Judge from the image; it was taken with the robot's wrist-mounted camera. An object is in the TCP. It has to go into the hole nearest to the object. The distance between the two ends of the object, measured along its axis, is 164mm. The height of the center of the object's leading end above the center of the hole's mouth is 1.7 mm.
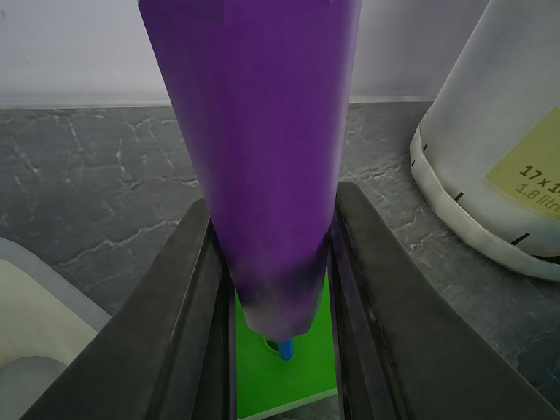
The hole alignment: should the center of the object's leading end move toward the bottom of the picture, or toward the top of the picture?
Up

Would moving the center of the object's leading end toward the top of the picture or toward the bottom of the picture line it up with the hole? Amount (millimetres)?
Up, 7 mm

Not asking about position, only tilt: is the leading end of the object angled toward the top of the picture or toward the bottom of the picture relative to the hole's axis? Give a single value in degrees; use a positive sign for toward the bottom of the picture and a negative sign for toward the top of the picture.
0

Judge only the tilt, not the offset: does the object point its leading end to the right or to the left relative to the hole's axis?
Right

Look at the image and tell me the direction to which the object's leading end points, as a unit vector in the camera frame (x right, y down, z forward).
[0.04, 0.60, 0.80]

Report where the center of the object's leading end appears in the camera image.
(286, 355)

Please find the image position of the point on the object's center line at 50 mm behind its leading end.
(280, 298)

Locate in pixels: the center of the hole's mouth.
(278, 336)
